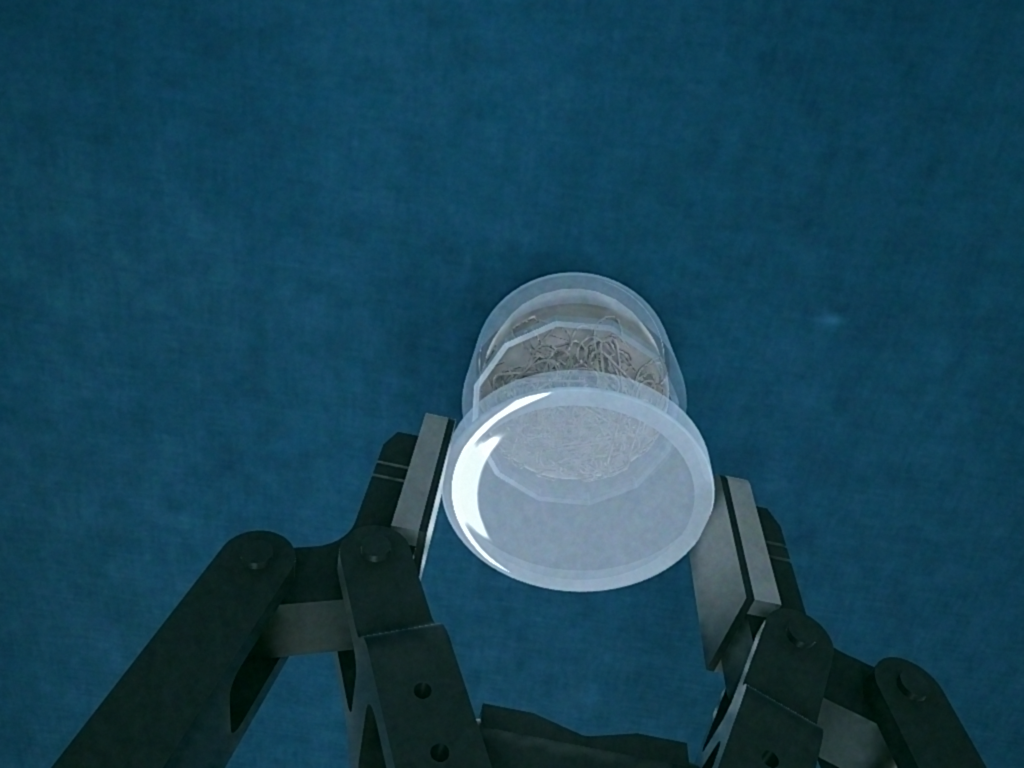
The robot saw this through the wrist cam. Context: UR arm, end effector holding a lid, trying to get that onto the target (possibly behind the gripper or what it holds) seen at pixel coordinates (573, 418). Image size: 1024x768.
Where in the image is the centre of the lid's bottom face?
[575, 479]
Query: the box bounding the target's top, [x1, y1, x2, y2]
[471, 321, 677, 504]
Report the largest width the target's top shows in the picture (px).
207 px
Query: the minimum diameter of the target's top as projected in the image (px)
182 px
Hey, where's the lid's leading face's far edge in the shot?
[579, 570]
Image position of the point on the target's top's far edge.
[576, 505]
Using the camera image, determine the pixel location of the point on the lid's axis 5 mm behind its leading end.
[575, 494]
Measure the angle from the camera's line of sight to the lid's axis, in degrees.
41°
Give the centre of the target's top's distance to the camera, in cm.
19.7 cm
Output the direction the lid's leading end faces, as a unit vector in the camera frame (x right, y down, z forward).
[0.08, -0.56, 0.82]
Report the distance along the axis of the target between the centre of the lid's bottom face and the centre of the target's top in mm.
25.6 mm
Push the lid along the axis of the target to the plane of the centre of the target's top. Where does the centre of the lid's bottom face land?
[574, 427]
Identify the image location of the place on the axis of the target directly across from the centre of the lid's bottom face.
[575, 470]
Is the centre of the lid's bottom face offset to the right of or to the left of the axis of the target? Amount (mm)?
right, 0.1 mm
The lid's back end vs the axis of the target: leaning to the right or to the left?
left
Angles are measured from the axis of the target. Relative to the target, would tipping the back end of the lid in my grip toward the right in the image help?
Yes
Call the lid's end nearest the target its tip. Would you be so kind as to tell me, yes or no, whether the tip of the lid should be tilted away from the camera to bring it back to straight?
Yes
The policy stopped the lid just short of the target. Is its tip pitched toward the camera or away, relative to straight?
Its tip is pitched toward the camera.
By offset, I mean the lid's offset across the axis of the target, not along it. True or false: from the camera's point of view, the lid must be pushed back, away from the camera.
False
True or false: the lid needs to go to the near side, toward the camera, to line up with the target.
True
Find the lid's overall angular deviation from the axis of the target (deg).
10°
